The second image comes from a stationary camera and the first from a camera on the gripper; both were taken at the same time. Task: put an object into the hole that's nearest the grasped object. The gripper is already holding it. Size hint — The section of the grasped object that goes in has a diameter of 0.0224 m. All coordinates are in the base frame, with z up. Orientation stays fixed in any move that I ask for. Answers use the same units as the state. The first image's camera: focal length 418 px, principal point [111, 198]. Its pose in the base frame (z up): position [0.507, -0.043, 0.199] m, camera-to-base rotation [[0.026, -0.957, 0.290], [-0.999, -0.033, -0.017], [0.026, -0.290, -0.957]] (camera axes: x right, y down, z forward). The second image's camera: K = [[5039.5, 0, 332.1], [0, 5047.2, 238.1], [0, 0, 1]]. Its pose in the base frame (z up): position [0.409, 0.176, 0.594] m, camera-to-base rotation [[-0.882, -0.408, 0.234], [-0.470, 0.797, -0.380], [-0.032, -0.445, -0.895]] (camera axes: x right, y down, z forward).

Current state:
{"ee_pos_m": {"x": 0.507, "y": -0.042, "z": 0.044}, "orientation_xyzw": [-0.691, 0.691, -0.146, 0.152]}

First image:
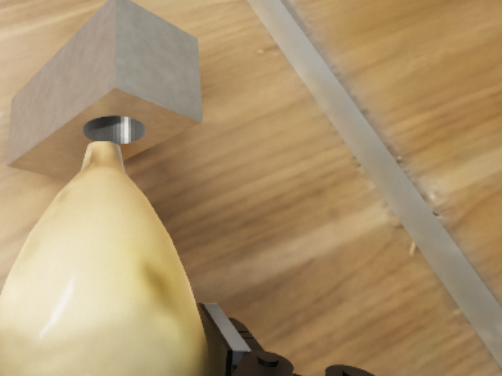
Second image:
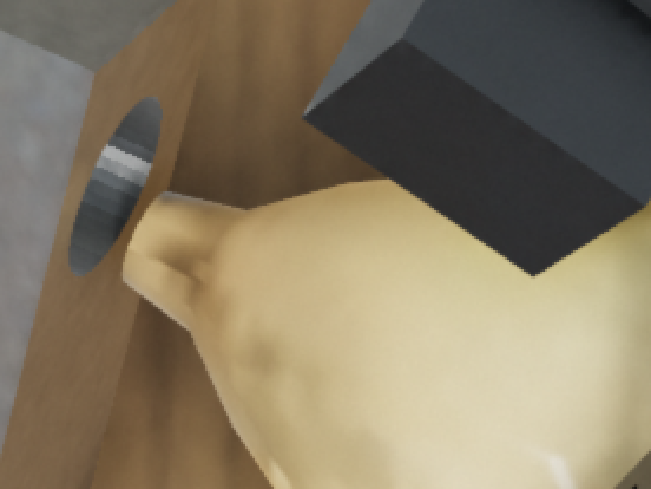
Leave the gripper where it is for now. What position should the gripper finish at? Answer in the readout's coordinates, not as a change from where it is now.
{"x": 0.507, "y": -0.042, "z": 0.044}
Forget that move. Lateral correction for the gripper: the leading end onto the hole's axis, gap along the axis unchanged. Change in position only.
{"x": 0.000, "y": -0.004, "z": 0.002}
